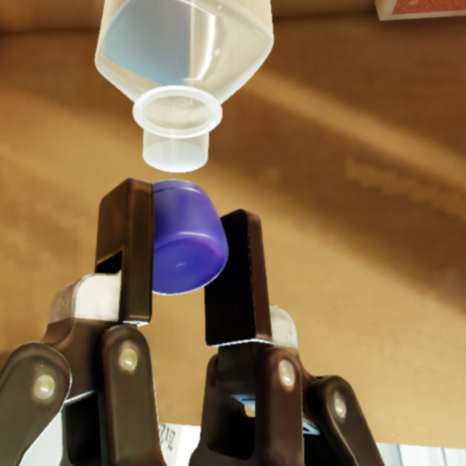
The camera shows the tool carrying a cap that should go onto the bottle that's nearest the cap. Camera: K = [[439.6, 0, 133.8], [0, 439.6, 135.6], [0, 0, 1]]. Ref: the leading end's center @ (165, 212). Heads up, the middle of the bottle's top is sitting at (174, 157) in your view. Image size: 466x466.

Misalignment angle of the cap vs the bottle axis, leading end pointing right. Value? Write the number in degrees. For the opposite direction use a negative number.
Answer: -15
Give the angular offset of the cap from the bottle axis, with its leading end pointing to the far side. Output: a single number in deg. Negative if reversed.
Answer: 22
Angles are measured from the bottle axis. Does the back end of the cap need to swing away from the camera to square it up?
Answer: Yes
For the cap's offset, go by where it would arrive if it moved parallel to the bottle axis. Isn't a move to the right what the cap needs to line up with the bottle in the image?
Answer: Yes
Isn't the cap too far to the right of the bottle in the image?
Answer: No
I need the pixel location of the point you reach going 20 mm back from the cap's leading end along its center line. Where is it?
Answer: (180, 261)
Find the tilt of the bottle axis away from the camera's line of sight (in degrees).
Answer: 61°
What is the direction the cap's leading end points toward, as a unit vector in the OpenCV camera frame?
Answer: [-0.16, -0.58, 0.80]
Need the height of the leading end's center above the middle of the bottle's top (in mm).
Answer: 20.6 mm
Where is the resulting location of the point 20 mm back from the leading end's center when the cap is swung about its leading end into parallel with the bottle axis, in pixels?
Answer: (162, 274)
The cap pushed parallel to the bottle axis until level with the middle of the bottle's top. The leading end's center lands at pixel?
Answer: (168, 157)
